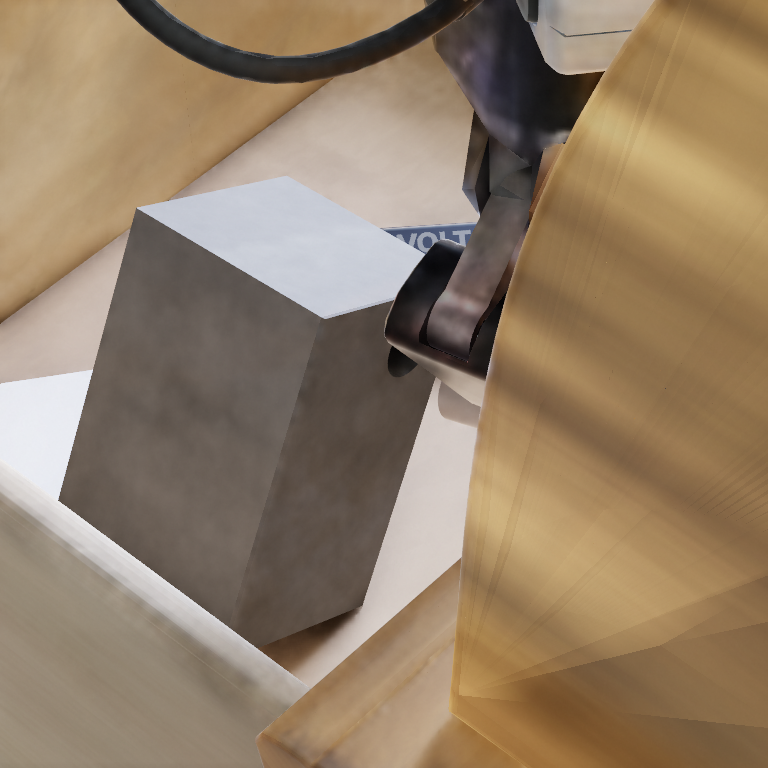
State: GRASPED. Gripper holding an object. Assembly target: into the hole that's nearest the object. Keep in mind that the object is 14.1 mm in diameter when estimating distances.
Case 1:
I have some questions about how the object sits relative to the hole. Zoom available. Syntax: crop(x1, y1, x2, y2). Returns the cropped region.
crop(360, 280, 550, 470)
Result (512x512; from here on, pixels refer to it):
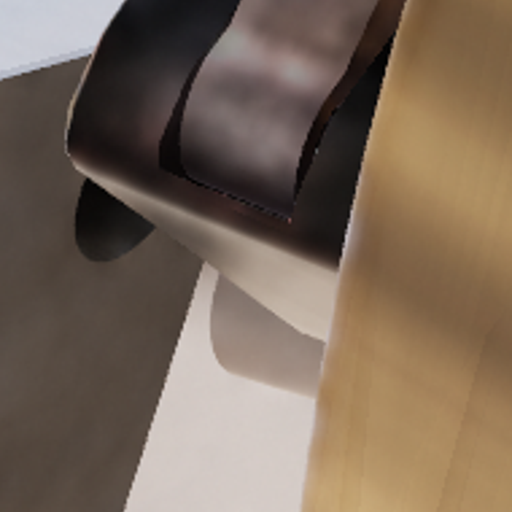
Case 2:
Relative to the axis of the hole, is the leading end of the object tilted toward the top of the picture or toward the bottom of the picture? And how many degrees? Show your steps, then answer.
Leading end at (241, 288)
10 mm back along its center line: (342, 320)
If it were straight, that would be at (334, 343)
The difference has a component of 24.3 px toward the top of the picture
At about 12.09 px/mm, that's 24.3 / 12.09 = 2.0 mm
Its rear end leans asin(2.0 / 10) = 12° that way, so its leading end points toward the bottom of the picture
=> 12 degrees down
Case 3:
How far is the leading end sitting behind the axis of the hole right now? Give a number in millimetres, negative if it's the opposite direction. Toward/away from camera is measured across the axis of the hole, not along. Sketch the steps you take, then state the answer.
Leading end at (241, 288), hole at (138, 174)
Gap along the axis ≈ 11.2 mm
Pushed straight in, it lands at (137, 227)
Its miss has a component of 26.8 px away from the viewer
Scale that way ≈ 5.5 px/mm
Offset = 26.8 / 5.5 = 4.9 mm
=> 4.9
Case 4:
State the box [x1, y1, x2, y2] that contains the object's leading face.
[195, 208, 286, 369]
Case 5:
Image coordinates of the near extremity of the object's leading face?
(205, 268)
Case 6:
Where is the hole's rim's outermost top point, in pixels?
(188, 90)
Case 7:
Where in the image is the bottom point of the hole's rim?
(88, 259)
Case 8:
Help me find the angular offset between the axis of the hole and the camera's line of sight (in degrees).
63
